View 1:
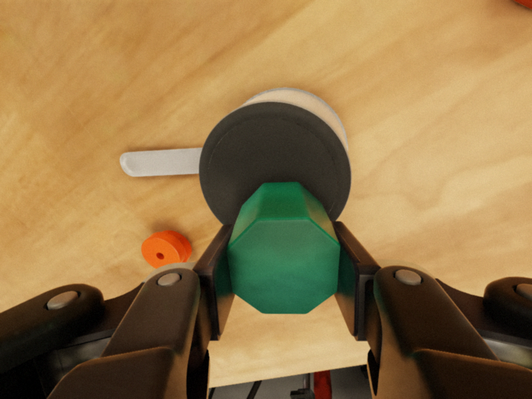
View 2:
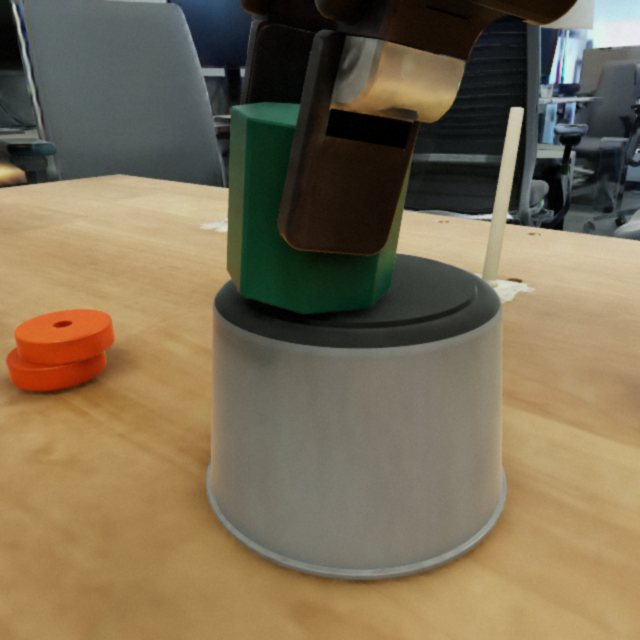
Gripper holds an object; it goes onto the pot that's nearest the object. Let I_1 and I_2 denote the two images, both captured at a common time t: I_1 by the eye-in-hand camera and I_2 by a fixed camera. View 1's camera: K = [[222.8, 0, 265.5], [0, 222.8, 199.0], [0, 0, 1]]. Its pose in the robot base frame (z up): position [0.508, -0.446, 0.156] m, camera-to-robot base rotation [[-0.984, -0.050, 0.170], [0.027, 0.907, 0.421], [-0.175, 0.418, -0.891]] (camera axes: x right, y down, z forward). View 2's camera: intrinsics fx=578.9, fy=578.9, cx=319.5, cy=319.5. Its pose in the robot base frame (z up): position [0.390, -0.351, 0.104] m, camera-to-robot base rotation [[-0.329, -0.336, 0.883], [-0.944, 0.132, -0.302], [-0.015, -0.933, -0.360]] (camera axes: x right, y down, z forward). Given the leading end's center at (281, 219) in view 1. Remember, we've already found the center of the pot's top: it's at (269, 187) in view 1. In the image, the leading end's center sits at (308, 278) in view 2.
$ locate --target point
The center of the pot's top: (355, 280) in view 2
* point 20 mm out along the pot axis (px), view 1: (261, 206)
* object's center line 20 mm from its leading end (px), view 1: (282, 241)
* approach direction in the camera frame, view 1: [0.18, -0.42, 0.89]
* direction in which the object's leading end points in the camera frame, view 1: [0.05, -0.35, 0.93]
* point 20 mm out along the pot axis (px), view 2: (356, 203)
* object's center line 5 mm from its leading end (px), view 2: (310, 259)
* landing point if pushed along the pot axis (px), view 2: (308, 293)
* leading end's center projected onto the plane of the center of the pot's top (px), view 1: (282, 215)
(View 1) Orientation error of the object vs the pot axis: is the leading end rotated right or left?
left
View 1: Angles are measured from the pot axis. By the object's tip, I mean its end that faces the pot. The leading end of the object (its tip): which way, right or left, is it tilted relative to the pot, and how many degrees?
Left, 6°
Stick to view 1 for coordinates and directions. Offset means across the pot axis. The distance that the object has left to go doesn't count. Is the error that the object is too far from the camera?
Yes
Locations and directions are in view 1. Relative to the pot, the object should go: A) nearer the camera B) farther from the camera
A
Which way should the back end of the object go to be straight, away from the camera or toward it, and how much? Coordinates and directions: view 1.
Away from the camera, 6 degrees.
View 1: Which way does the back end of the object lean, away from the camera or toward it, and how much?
Toward the camera, 6 degrees.
